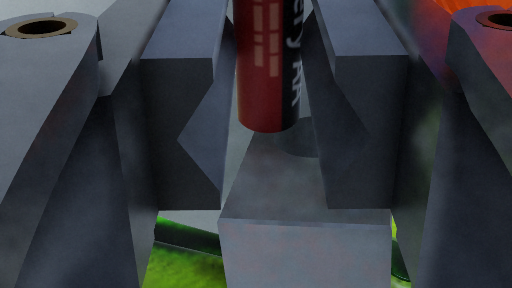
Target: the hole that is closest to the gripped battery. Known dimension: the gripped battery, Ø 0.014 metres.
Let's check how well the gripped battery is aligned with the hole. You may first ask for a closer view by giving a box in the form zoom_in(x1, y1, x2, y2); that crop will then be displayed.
zoom_in(100, 0, 380, 280)
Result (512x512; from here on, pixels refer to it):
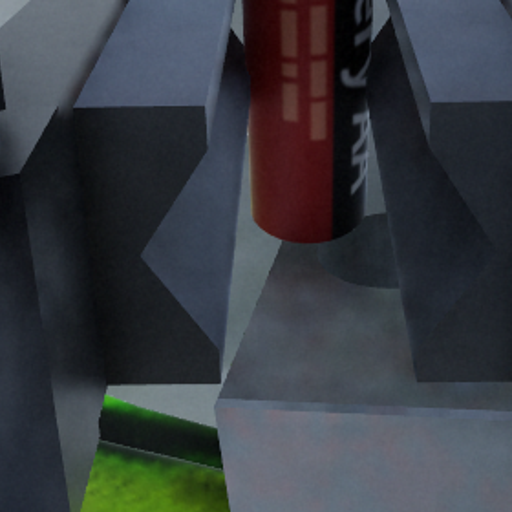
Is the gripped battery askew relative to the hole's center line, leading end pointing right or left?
Left
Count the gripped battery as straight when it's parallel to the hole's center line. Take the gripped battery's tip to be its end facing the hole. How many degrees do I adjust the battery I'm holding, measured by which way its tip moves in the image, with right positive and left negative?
5°
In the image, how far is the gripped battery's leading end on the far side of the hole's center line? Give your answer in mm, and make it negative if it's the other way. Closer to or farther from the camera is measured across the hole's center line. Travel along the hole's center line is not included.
5.3
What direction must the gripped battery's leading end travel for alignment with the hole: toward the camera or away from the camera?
Toward
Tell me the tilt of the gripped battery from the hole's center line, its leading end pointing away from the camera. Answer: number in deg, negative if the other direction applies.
6
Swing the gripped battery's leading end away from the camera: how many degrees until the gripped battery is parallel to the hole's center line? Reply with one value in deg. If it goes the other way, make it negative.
-6
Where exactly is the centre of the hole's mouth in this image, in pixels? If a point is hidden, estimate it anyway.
(396, 247)
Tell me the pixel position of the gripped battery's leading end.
(308, 221)
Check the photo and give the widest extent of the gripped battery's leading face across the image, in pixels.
109 px
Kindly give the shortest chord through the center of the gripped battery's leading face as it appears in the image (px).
60 px
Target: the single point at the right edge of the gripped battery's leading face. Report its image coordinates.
(363, 221)
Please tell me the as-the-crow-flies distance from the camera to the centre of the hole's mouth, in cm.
12.6 cm
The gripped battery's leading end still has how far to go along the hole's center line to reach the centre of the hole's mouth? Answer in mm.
1.6 mm
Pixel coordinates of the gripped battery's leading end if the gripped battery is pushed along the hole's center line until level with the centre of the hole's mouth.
(309, 233)
